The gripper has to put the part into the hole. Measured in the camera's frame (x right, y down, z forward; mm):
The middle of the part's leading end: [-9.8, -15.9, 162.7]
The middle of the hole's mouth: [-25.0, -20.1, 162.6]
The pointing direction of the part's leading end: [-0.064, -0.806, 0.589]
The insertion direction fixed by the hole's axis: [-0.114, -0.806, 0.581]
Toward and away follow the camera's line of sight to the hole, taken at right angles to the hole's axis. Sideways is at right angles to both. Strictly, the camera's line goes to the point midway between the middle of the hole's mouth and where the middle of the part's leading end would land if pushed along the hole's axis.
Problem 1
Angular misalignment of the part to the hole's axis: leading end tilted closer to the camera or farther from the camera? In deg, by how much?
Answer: 0 degrees
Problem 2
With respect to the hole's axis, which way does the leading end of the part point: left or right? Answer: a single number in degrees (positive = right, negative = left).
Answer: 3
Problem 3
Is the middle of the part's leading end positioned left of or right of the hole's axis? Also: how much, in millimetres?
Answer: Right, 15 mm
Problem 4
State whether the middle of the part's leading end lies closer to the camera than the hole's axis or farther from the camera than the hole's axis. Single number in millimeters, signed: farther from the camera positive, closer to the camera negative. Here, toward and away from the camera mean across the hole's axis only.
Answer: 2
